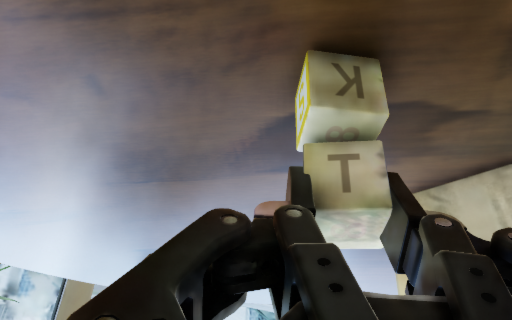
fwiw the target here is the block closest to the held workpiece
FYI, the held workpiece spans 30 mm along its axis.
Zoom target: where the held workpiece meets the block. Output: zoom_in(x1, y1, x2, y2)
zoom_in(230, 20, 470, 260)
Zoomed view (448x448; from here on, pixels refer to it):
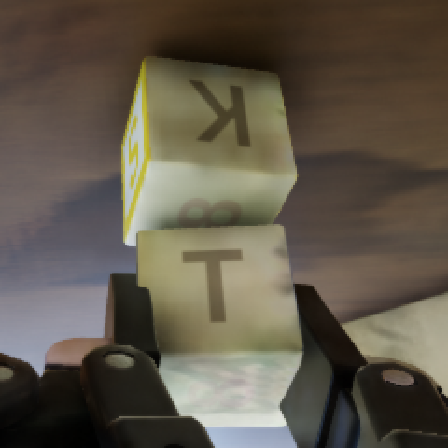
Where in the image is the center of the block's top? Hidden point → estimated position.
(205,214)
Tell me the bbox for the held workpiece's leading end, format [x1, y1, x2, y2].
[135, 222, 285, 311]
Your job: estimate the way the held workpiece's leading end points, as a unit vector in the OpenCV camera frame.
[0.05, -0.78, 0.62]
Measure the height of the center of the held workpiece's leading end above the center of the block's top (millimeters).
3 mm
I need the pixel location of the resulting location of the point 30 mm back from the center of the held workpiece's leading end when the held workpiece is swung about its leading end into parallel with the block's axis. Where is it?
(215,396)
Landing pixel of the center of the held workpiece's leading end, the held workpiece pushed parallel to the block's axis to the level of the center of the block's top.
(206,260)
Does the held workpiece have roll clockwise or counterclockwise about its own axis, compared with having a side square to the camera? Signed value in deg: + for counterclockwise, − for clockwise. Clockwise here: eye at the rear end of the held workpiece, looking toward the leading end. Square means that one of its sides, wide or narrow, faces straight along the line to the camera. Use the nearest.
-5
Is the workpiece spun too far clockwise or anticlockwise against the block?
anticlockwise
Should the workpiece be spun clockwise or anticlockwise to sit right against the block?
clockwise
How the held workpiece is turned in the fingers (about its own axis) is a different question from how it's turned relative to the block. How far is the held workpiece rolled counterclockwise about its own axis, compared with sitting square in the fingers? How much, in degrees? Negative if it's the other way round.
+9
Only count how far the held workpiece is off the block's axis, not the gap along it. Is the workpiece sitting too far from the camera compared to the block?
Yes
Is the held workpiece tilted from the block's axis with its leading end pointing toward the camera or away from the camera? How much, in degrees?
away, 4°
